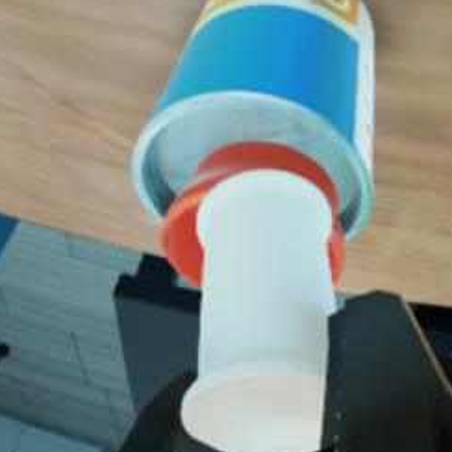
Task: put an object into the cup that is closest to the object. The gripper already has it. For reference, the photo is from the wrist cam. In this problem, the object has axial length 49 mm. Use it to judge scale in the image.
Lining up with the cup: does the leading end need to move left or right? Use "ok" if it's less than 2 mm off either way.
ok

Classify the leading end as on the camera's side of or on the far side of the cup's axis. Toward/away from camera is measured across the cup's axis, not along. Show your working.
Leading end at [264, 221], cup at [250, 257]
Gap along the axis ≈ 5.2 mm
Pushed straight in, it lands at [267, 204]
Its miss has a component of 55.9 px towards the camera
Scale that way ≈ 2.61 px/mm
Offset = 55.9 / 2.61 = 21.4 mm
Answer: Camera's side

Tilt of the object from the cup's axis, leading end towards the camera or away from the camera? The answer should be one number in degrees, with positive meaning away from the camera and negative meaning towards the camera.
9

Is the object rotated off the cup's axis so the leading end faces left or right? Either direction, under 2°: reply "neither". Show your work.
Leading end at [264, 221]
30 mm back along its center line: [269, 330]
If it were straight, that would be at [238, 340]
The difference has a component of 27.6 px right
At about 5.5 px/mm, that's 27.6 / 5.5 = 5.0 mm
Its back end leans asin(5.0 / 30) = 10° that way, so its leading end points left
Answer: Left
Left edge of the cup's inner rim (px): [167, 238]
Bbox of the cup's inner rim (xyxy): [167, 199, 336, 304]
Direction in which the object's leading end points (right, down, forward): [-0.02, -0.47, 0.88]
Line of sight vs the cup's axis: 54°
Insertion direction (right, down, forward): [0.17, -0.58, 0.80]
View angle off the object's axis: 42°
